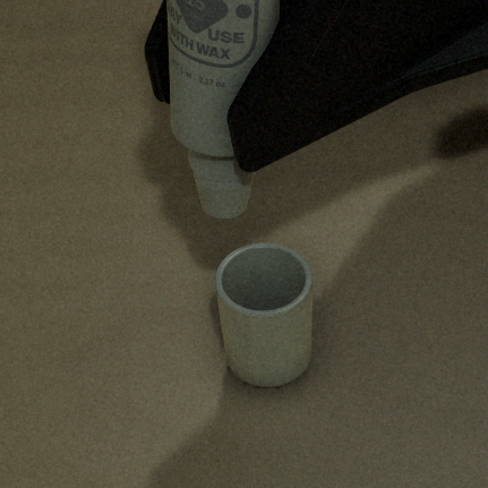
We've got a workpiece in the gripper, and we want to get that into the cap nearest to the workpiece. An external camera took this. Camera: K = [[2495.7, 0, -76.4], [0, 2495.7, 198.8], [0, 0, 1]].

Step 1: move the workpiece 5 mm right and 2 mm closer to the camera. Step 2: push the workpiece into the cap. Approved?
No. Swing the workpiece's upper end 4° left and 8° closer to the camera, pivoting on its leading end. Then make that move, and push it straight in.
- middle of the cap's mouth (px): (263, 278)
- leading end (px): (224, 207)
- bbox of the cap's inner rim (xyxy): [221, 247, 305, 310]
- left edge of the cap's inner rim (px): (221, 281)
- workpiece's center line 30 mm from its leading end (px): (223, 45)
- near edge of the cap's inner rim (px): (266, 310)
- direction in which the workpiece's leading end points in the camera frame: [0.08, 0.78, 0.62]
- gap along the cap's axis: 15 mm
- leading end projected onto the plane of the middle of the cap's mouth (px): (230, 270)
